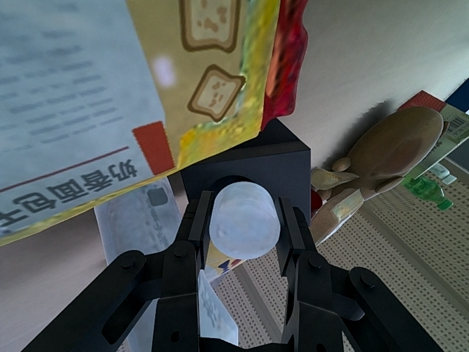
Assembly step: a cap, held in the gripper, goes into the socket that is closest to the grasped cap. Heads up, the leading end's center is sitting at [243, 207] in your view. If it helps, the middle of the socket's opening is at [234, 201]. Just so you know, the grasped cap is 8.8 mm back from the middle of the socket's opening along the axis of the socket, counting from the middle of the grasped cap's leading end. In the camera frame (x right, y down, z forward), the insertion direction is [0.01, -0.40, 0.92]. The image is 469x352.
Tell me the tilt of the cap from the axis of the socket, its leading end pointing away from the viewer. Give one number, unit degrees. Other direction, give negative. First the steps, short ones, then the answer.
If it were straight, the cap would be seen about 32° from end-on
It's seen about 32° from end-on
Its rear end leans 32 - 32 = 0°
=> 0

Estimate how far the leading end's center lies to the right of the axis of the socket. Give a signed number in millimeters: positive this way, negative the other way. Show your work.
Leading end at [243, 207], socket at [234, 201]
Gap along the axis ≈ 8.8 mm
Pushed straight in, it lands at [243, 200]
Its miss has a component of 8.9 px to the right
Scale that way ≈ 1.5 px/mm
Offset = 8.9 / 1.5 = 5.9 mm
=> 5.9

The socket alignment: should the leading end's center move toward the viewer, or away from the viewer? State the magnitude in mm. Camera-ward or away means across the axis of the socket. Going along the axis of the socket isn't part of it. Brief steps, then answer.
Leading end at [243, 207], socket at [234, 201]
Gap along the axis ≈ 8.8 mm
Pushed straight in, it lands at [243, 200]
Its miss has a component of 0.9 px toward the viewer
Scale that way ≈ 1.3 px/mm
Offset = 0.9 / 1.3 = 0.7 mm
=> away, 0.7 mm
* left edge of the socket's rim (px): [205, 202]
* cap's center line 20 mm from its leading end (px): [244, 227]
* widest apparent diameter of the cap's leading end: 59 px
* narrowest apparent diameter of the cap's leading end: 51 px
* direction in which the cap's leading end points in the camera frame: [0.01, -0.40, 0.92]
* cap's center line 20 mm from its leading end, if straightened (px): [244, 227]
